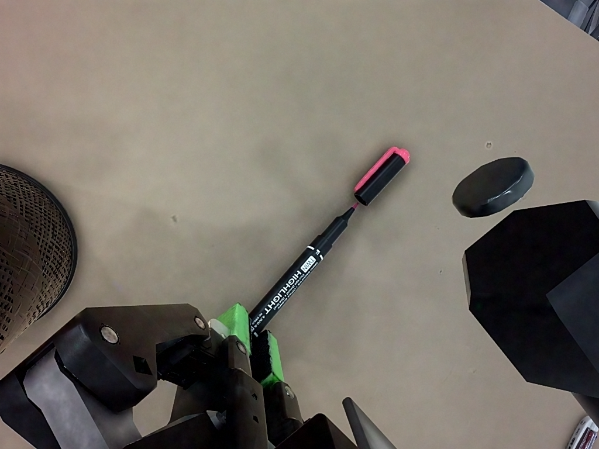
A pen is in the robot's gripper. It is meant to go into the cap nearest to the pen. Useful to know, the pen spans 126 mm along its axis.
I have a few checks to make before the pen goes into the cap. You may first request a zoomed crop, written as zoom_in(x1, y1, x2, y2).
zoom_in(310, 160, 410, 260)
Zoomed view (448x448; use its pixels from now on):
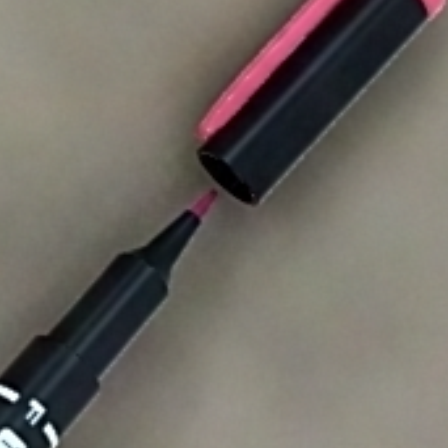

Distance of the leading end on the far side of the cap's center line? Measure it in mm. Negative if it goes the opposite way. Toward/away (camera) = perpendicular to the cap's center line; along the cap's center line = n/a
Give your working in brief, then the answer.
Leading end at (215, 190), cap at (226, 178)
Gap along the axis ≈ 2.6 mm
Pushed straight in, it lands at (229, 175)
Its miss has a component of 3.8 px toward the camera
Scale that way ≈ 1.97 px/mm
Offset = 3.8 / 1.97 = 1.9 mm
Final answer: -1.9

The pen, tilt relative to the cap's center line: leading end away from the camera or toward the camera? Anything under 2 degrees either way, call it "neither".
Away

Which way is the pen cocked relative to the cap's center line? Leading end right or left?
Left

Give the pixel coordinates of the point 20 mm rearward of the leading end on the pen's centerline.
(121, 300)

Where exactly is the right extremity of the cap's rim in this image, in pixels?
(251, 201)

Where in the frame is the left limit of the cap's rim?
(201, 155)

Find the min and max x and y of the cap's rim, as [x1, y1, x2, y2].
[201, 154, 252, 202]

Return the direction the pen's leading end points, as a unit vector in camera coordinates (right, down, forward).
[0.63, -0.69, 0.35]

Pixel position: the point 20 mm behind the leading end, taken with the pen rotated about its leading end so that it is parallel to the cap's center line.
(108, 304)
